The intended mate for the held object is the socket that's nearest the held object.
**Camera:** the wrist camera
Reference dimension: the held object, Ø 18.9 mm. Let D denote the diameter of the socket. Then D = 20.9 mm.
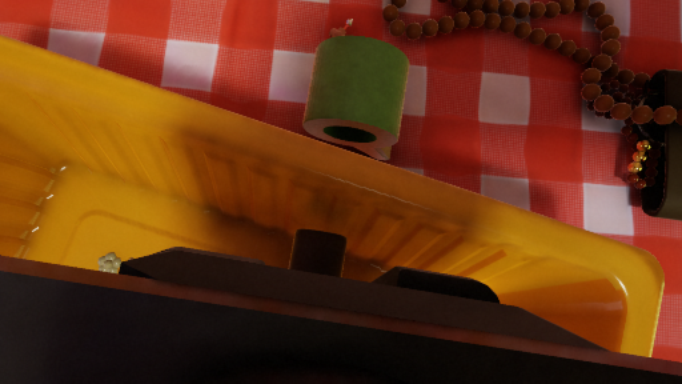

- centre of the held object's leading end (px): (321, 232)
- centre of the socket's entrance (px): (349, 134)
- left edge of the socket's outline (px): (322, 130)
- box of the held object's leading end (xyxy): [295, 227, 347, 237]
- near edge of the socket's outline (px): (351, 127)
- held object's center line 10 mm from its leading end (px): (317, 260)
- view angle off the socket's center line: 75°
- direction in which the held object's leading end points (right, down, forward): [0.16, -0.97, 0.17]
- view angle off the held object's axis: 86°
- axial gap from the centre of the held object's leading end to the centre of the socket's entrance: 38.6 mm
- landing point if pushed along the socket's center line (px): (339, 128)

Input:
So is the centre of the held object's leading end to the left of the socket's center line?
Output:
yes

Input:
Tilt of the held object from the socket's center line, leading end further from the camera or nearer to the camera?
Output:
further

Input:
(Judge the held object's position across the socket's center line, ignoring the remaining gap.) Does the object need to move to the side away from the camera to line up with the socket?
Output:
Yes
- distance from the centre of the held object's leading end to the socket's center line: 7.2 mm
